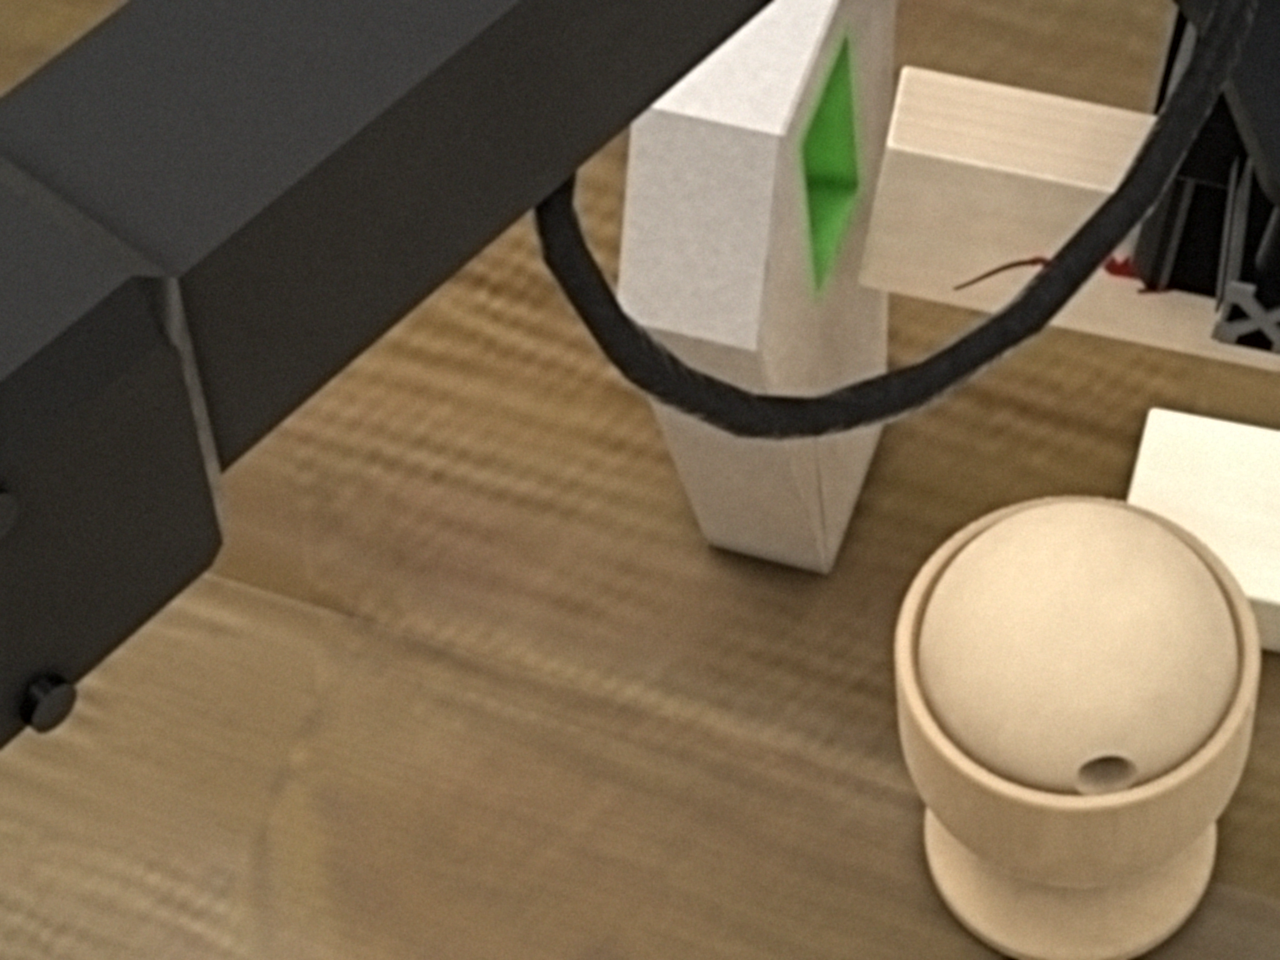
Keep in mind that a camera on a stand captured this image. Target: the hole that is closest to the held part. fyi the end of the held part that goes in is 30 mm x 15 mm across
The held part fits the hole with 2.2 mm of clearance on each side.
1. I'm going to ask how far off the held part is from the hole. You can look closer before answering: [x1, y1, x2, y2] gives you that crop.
[710, 0, 1130, 420]
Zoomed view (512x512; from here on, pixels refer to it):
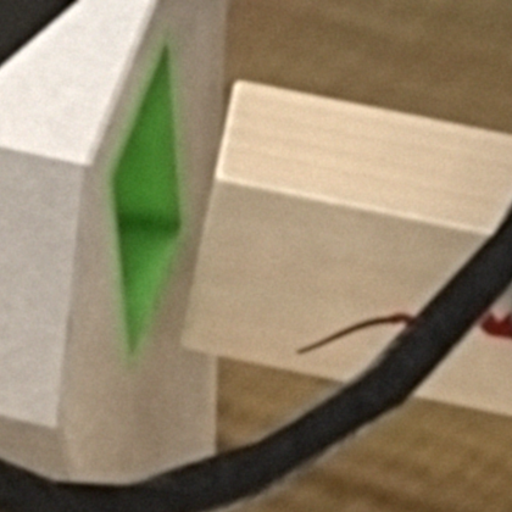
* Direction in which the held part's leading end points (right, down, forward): [-0.98, -0.20, 0.05]
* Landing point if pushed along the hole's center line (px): x=158, y=205

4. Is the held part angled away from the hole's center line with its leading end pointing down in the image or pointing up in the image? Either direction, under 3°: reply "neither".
neither
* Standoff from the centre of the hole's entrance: 6 mm
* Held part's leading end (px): x=206, y=216
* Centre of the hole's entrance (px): x=148, y=204
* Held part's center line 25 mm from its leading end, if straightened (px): x=423, y=263
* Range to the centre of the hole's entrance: 43.5 cm

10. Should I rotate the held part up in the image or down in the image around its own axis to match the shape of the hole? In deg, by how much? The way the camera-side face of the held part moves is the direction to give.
Down, 7°

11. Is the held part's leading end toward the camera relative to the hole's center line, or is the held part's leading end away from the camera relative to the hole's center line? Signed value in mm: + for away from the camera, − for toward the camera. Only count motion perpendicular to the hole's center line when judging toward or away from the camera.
5

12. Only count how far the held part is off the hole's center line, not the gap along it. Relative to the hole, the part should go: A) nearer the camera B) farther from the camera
A

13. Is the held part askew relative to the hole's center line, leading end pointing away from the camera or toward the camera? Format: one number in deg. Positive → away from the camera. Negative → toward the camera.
-12

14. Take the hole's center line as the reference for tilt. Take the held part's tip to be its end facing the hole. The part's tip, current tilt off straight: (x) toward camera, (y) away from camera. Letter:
x
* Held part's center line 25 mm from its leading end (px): x=425, y=260
